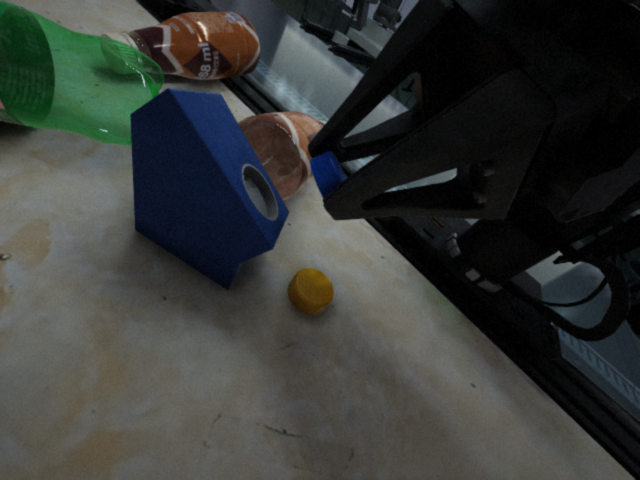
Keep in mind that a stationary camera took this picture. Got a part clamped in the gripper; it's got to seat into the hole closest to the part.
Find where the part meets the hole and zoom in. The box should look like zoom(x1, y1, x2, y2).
zoom(200, 120, 360, 280)
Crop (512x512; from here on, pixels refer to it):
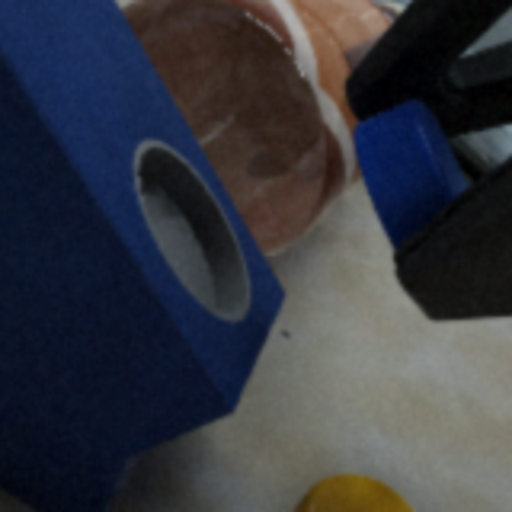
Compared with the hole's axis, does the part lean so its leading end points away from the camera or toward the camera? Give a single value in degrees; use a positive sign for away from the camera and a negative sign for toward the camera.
1.3
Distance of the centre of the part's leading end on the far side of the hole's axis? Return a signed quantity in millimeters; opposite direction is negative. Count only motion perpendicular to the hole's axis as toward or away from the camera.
1.8
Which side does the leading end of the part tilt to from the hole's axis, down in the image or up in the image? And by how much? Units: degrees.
Up, 0.9°
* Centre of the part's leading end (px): (394, 210)
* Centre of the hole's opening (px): (196, 231)
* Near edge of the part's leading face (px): (379, 222)
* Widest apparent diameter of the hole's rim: 187 px
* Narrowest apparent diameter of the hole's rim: 67 px
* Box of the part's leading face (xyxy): [352, 124, 432, 293]
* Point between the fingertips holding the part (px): (399, 191)
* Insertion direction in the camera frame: [-0.89, 0.37, 0.25]
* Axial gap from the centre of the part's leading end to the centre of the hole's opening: 31.8 mm
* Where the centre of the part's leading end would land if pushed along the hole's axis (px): (230, 288)
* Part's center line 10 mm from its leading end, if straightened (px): (450, 184)
